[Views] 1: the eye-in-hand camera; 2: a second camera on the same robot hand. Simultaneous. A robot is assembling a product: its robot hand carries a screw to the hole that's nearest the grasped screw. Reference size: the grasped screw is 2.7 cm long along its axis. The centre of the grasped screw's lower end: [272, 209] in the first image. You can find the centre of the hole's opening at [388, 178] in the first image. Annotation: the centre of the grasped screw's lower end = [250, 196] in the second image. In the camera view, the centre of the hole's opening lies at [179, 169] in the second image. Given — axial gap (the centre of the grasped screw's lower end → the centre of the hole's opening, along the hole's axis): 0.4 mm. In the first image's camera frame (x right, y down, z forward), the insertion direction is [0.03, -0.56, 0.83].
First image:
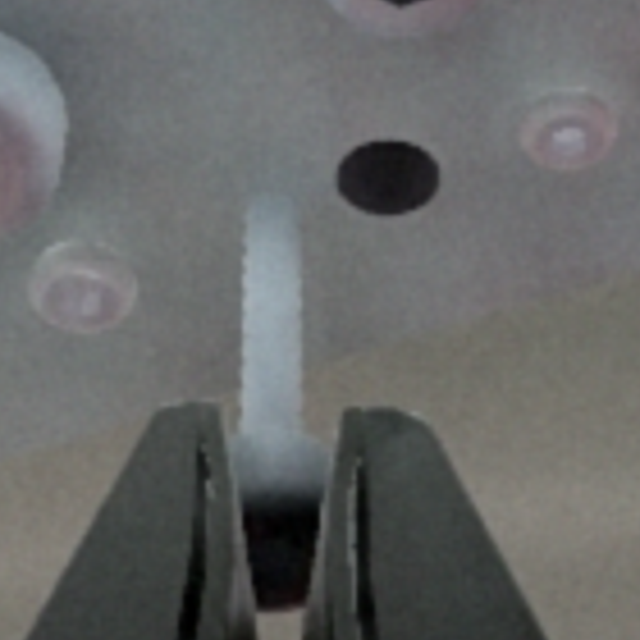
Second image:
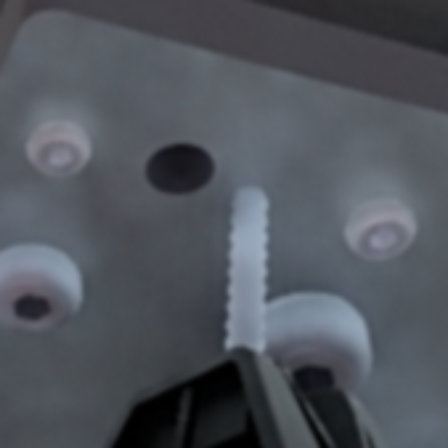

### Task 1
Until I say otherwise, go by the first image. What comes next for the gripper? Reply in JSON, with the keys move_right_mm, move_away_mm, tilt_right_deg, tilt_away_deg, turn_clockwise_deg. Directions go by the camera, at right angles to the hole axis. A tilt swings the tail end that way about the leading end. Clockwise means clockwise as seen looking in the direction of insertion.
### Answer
{"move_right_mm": 6.9, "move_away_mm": -2.2, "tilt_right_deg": -1, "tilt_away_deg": 9, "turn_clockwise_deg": 0}
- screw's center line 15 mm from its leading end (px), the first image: [271, 382]
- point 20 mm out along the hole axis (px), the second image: [196, 340]
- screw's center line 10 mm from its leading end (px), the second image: [247, 284]
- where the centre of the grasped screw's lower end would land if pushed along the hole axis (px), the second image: [249, 193]
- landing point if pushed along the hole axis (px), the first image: [272, 204]
